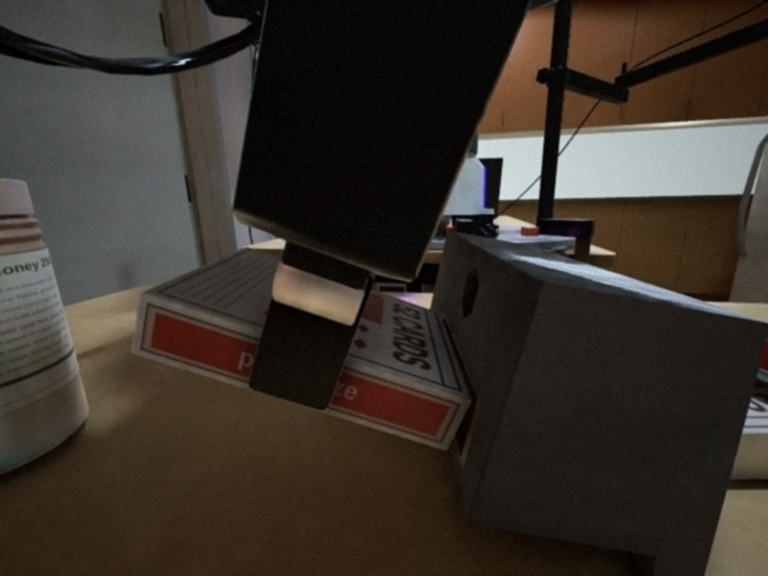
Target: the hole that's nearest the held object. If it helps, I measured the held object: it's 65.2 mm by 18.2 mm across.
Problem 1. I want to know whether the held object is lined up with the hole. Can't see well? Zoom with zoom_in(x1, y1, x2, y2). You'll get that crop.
zoom_in(110, 116, 570, 576)
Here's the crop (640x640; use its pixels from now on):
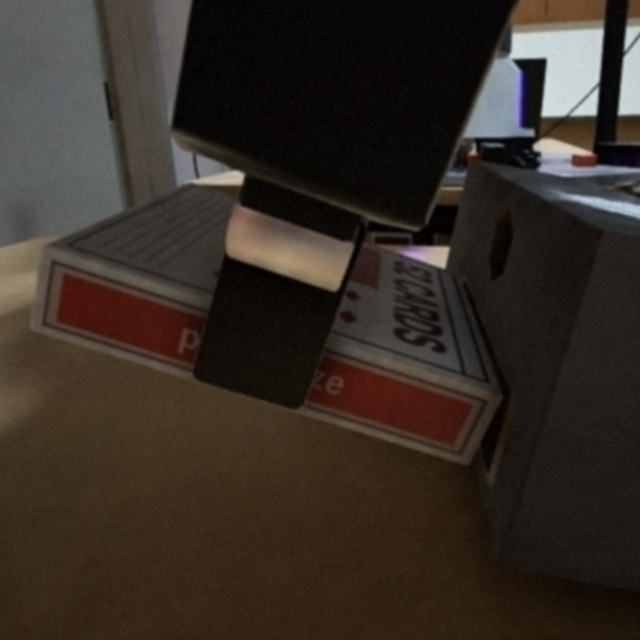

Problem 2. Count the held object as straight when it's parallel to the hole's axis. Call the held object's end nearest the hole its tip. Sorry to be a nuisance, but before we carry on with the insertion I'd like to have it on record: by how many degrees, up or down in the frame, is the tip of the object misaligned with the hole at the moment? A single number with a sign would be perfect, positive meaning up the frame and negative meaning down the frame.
-8°

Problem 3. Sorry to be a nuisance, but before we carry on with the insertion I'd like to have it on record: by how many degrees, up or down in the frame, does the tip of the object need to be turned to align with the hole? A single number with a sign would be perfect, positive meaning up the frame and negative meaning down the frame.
+8°

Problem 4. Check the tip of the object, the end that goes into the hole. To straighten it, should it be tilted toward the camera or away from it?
Toward the camera

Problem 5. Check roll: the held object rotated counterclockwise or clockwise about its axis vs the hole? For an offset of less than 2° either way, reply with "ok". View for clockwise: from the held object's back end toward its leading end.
clockwise

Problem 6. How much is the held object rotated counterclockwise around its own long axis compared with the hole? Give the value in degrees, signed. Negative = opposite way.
-3

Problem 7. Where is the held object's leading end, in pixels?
(463, 348)

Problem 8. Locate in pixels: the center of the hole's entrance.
(473, 353)

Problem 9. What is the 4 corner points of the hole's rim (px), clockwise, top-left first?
(464, 278), (511, 392), (488, 476), (451, 331)

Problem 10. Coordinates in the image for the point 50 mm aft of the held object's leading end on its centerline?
(281, 288)

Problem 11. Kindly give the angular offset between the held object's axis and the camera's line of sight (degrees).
73°

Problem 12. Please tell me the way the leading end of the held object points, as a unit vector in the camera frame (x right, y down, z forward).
[0.94, 0.32, 0.07]

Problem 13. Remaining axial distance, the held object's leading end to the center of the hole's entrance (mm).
2.3 mm

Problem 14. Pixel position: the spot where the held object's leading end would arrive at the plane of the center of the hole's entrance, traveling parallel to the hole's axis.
(471, 350)

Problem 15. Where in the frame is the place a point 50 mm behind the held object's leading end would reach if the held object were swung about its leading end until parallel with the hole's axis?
(276, 314)
